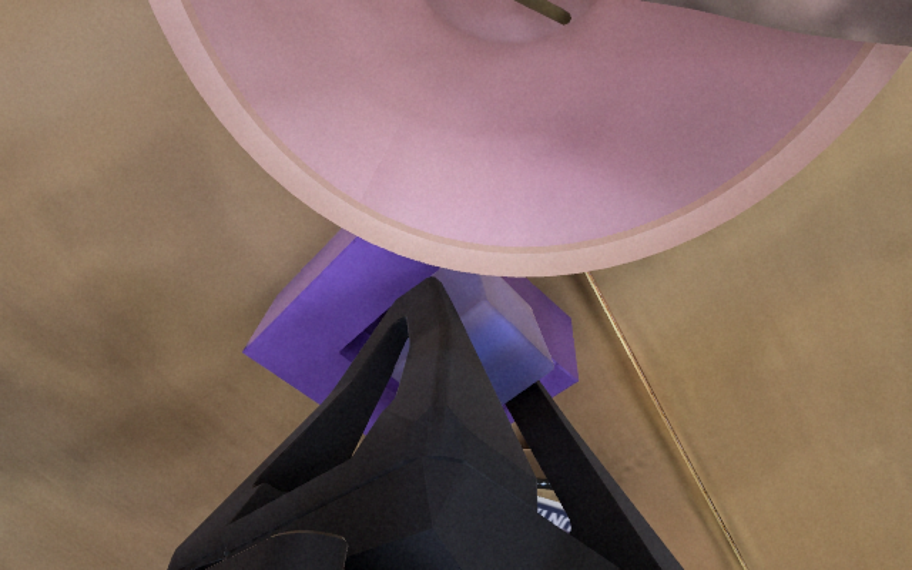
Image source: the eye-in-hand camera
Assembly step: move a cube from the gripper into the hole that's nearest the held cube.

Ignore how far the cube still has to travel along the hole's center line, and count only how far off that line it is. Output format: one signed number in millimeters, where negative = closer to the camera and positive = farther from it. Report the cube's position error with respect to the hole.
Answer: -25.3
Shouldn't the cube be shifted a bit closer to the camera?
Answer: No
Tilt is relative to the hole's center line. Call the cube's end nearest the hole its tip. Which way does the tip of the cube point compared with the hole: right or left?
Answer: Left
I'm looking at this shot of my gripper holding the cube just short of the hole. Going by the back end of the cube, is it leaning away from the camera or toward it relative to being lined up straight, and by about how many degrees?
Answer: Toward the camera, 4.2°
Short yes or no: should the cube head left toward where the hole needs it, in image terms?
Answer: Yes
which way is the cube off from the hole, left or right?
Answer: right
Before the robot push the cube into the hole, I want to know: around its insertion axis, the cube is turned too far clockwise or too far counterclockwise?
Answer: Too far clockwise
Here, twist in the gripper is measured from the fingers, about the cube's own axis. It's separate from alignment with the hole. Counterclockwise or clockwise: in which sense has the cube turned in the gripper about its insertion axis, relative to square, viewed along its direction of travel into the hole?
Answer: Clockwise
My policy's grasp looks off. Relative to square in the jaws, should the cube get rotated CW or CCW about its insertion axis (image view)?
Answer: CCW
